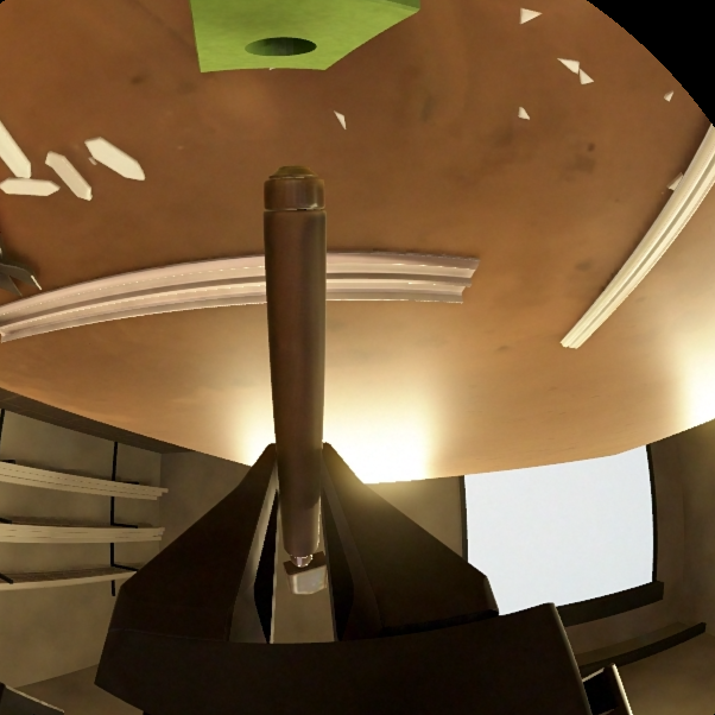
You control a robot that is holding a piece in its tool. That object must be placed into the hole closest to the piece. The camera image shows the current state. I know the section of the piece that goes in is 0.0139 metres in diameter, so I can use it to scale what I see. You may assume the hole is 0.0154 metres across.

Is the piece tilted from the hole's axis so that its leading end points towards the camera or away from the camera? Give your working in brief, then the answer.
Leading end at [293, 166]
50 mm back along its center line: [297, 365]
If it were straight, that would be at [297, 355]
The difference has a component of 11.2 px towards the camera
At about 1.99 px/mm, that's 11.2 / 1.99 = 5.6 mm
Its tail end leans asin(5.6 / 50) = 6° that way, so its leading end points away from the camera
=> away
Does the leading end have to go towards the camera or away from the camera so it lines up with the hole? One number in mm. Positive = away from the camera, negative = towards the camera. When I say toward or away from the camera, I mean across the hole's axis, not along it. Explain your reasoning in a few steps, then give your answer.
Leading end at [293, 166], hole at [280, 47]
Gap along the axis ≈ 30.4 mm
Pushed straight in, it lands at [290, 42]
Its miss has a component of 4.9 px towards the camera
Scale that way ≈ 1.27 px/mm
Offset = 4.9 / 1.27 = 3.9 mm
=> 3.9
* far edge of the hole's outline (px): [281, 56]
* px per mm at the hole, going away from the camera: 1.2
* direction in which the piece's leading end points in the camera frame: [-0.02, -0.81, -0.58]
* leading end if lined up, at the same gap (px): [284, 166]
